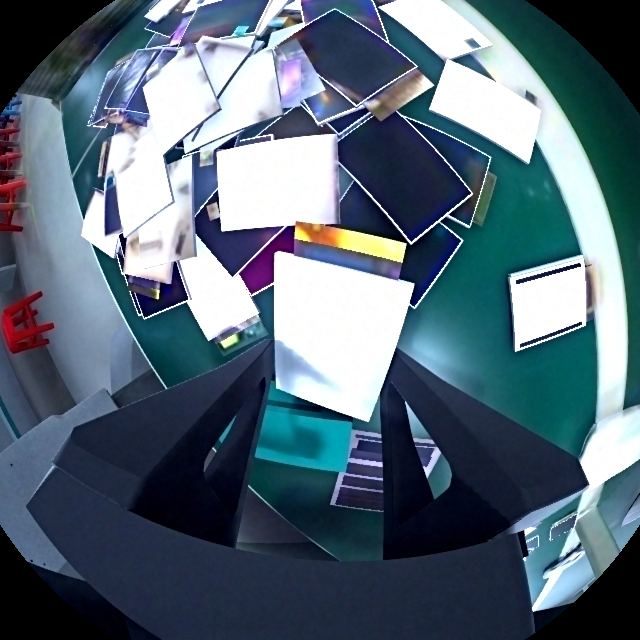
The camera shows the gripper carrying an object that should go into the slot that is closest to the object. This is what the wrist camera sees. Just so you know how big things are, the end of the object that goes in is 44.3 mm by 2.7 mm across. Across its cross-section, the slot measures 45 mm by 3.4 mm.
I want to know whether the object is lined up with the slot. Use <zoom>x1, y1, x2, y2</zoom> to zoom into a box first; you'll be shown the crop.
<zoom>150, 110, 500, 460</zoom>
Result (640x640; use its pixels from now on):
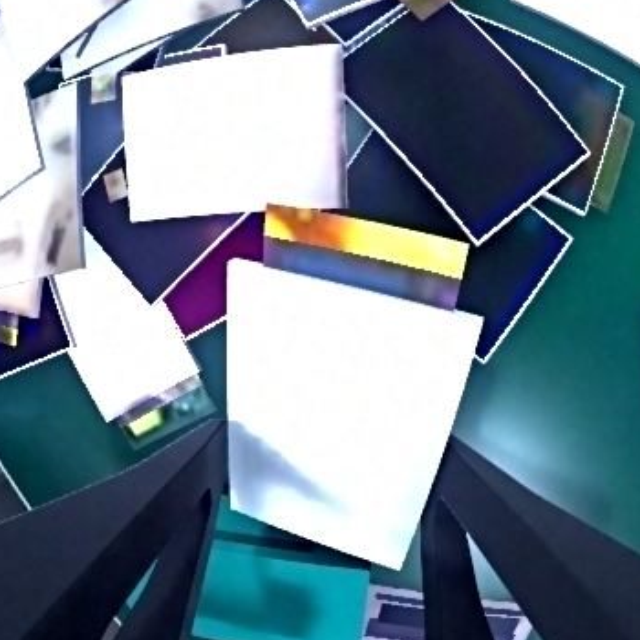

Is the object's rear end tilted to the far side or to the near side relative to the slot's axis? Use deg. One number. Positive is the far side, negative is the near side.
-1

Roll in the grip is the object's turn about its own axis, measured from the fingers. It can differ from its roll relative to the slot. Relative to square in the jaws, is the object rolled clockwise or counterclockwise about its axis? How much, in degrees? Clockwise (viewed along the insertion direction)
19° clockwise

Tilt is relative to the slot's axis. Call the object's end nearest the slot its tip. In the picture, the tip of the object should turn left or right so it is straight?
right

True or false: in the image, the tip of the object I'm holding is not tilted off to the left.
False

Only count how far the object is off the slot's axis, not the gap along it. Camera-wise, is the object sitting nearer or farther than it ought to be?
nearer

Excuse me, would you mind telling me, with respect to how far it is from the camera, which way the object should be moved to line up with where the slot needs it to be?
Farther from the camera

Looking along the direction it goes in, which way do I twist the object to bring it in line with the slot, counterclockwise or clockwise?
Twist it 12° counterclockwise.

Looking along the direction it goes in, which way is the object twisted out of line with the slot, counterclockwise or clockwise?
It's twisted 12° clockwise out of line.
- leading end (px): [313, 536]
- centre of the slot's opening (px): [233, 537]
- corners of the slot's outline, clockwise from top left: [161, 519], [316, 543], [314, 553], [156, 528]
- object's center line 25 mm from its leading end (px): [325, 461]
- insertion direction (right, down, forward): [0.03, 0.83, 0.55]
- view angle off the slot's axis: 39°
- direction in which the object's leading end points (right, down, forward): [-0.09, 0.83, 0.55]
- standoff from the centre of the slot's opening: 10.6 mm
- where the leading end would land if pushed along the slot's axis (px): [314, 561]
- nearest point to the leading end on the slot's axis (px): [227, 511]
